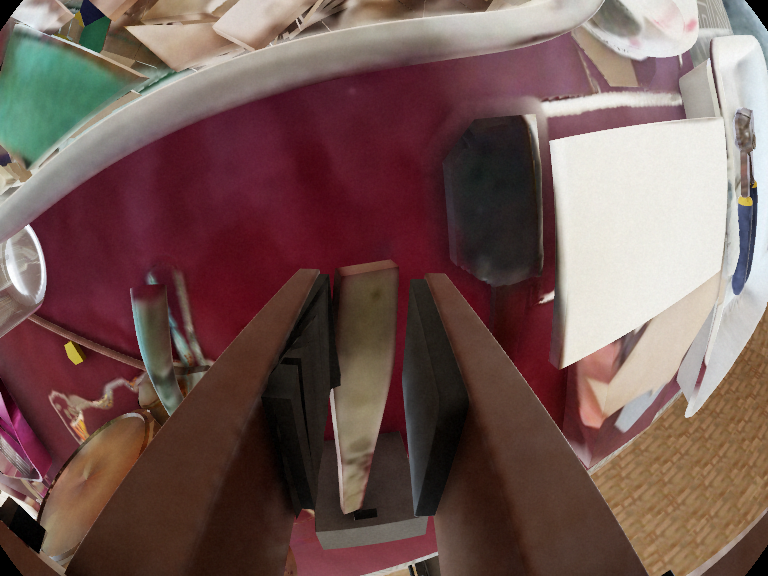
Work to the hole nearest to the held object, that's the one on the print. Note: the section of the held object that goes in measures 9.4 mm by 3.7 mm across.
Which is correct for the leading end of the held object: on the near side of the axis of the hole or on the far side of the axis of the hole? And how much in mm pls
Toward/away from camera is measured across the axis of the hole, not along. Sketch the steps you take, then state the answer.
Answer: Leading end at (351, 508), hole at (365, 514)
Gap along the axis ≈ 4.7 mm
Pushed straight in, it lands at (352, 512)
Its miss has a component of 3.2 px to the far side
Scale that way ≈ 1.78 px/mm
Offset = 3.2 / 1.78 = 1.8 mm
Answer: far side, 1.8 mm
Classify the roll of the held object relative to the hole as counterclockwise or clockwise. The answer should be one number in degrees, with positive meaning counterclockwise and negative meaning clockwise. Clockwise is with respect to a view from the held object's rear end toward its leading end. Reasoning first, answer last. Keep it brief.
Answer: Across its leading end, its midline runs from (342, 511) to (360, 504)
Matched to the hole, that would run from (341, 508) to (361, 507)
So it's rolled about 17° counterclockwise
Answer: 17
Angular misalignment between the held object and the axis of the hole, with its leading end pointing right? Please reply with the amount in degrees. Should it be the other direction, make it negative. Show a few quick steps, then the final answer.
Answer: Leading end at (351, 508)
50 mm back along its center line: (354, 452)
If it were straight, that would be at (337, 436)
The difference has a component of 14.7 px right
At about 2.99 px/mm, that's 14.7 / 2.99 = 4.9 mm
Its rear end leans asin(4.9 / 50) = 6° that way, so its leading end points left
Answer: -6
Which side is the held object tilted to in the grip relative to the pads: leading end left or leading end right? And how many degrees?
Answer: left, 3 deg
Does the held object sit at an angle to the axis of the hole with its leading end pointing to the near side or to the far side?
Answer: far side
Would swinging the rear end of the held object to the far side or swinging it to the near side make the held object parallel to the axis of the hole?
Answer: far side
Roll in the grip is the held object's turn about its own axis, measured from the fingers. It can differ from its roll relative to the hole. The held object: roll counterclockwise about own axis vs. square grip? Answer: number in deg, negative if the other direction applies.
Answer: 27
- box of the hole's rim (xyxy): [353, 508, 378, 520]
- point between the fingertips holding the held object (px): (370, 331)
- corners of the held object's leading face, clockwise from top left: (340, 507), (358, 501), (362, 508), (343, 514)
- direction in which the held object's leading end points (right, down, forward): [-0.10, 0.88, 0.47]
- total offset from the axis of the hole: 6.0 mm
